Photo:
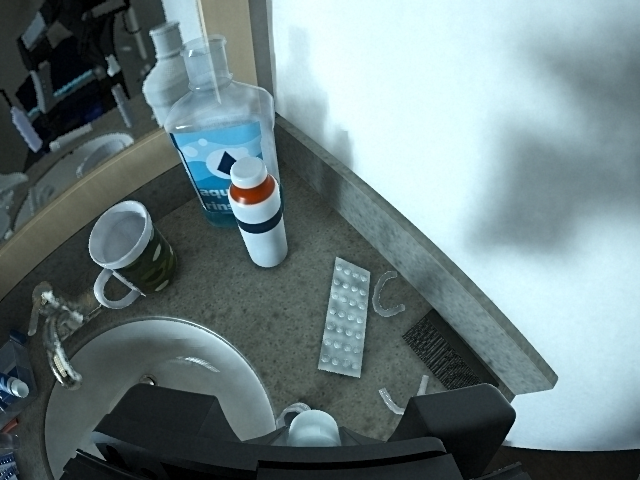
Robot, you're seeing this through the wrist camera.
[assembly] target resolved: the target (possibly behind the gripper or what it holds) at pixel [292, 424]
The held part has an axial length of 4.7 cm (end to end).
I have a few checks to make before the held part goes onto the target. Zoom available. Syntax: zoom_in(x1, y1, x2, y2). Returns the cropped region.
zoom_in(250, 360, 370, 480)
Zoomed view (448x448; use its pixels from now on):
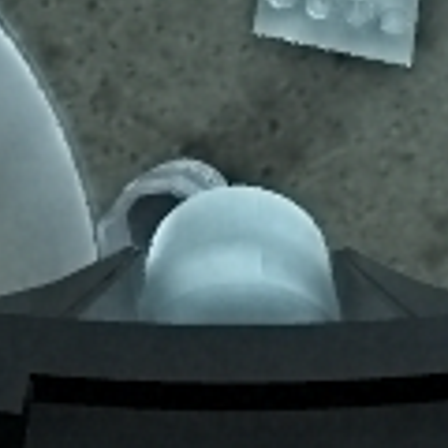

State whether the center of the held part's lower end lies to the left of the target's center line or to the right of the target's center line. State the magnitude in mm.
right, 15.9 mm

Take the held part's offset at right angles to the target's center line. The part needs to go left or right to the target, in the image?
Left

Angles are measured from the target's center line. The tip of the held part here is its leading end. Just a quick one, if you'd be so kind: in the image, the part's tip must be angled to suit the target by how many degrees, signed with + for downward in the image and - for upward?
+15°

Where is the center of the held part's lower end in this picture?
(238, 259)

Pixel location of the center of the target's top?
(157, 241)

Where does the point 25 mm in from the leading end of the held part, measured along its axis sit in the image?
(238, 317)

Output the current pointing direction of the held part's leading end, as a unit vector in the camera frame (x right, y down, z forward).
[-0.02, 0.29, 0.96]

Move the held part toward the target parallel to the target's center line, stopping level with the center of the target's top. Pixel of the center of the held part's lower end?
(238, 241)

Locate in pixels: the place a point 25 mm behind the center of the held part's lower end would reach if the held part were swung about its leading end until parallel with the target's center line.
(238, 279)
